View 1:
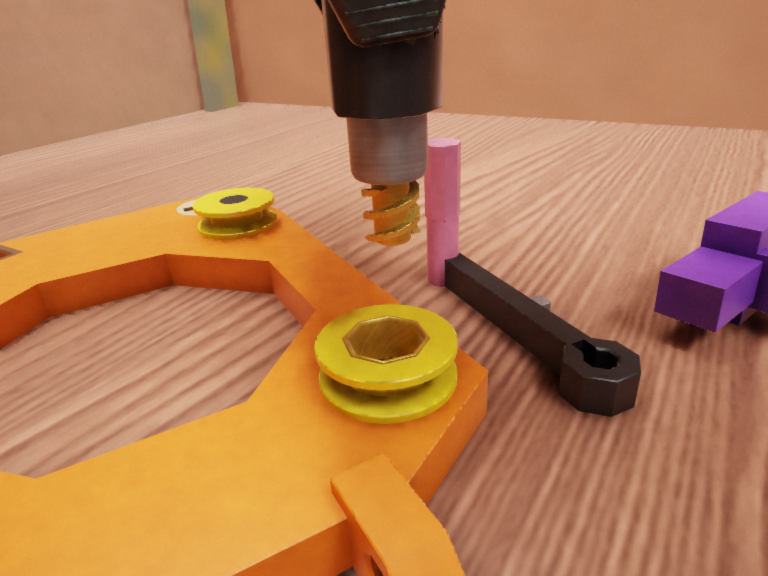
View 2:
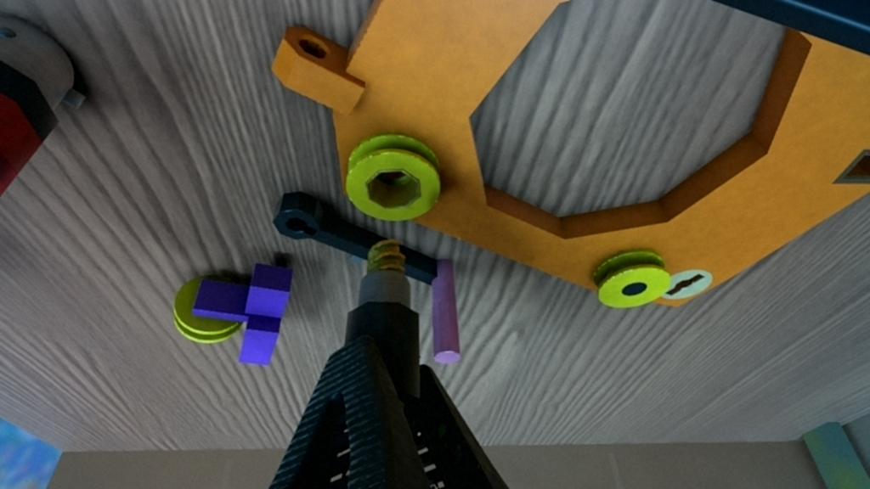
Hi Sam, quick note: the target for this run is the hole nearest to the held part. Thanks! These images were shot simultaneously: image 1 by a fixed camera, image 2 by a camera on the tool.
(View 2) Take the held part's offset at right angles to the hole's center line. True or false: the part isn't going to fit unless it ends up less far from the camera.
True

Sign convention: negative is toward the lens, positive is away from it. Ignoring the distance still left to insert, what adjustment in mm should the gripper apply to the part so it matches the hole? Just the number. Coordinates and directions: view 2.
-2.8

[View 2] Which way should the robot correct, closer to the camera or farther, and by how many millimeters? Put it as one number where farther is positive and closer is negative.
-2.8 mm

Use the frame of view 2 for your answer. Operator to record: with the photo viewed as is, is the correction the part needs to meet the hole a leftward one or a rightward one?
Rightward

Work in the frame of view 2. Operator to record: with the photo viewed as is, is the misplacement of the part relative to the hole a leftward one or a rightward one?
Leftward

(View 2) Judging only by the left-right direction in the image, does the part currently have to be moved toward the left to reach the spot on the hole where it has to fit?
No
